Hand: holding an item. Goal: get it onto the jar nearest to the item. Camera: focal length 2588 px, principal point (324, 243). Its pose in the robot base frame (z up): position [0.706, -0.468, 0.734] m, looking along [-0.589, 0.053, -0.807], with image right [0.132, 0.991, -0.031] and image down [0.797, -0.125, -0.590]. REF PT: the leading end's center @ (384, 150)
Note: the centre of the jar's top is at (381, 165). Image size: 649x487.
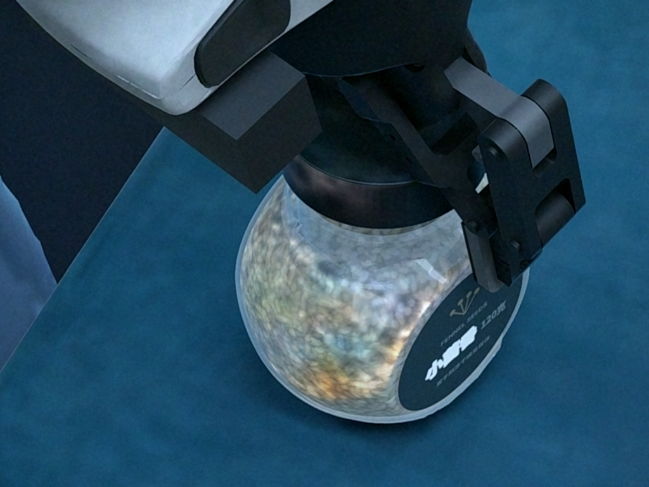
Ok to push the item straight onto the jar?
No. Swing the item's back end 4.7° nearer to the camera, pivoting on its leading end. Then slide it straight on.
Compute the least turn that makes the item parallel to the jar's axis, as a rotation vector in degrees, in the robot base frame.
[0, 5, 0]
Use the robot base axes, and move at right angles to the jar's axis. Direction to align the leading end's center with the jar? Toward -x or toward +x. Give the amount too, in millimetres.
+x, 1 mm
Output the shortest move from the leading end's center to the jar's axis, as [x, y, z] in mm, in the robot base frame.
[1.0, -1.0, 0.0]
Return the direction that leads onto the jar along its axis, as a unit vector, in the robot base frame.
[0.00, 0.00, -1.00]
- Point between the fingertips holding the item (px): (413, 204)
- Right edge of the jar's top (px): (480, 163)
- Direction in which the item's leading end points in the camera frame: [0.04, 0.65, 0.76]
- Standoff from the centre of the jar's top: 6 mm
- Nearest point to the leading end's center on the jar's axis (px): (381, 153)
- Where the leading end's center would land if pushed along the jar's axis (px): (384, 162)
